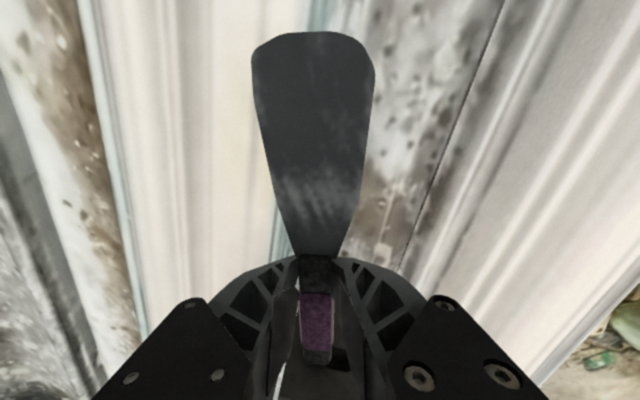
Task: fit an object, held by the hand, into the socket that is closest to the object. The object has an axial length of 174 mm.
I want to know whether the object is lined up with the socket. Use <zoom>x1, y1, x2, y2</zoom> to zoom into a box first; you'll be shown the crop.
<zoom>250, 250, 380, 380</zoom>
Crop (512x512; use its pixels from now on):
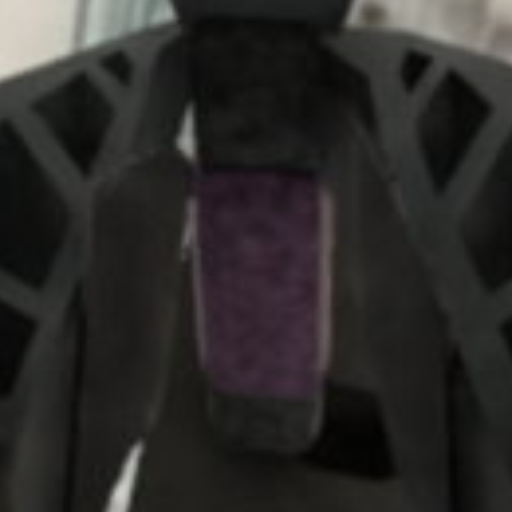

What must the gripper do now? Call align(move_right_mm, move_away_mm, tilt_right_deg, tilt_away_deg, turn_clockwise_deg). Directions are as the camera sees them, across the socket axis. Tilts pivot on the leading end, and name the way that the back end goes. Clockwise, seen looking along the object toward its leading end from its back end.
align(13.0, 6.6, 9, 3, 0)
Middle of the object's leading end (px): (266, 422)
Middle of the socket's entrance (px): (346, 427)
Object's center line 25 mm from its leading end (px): (264, 319)
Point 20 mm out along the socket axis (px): (369, 348)
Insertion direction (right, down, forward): [-0.15, 0.91, 0.38]
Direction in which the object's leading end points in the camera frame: [0.01, 0.92, 0.39]
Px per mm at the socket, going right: 6.1
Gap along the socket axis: 3.3 mm
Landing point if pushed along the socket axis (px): (263, 435)
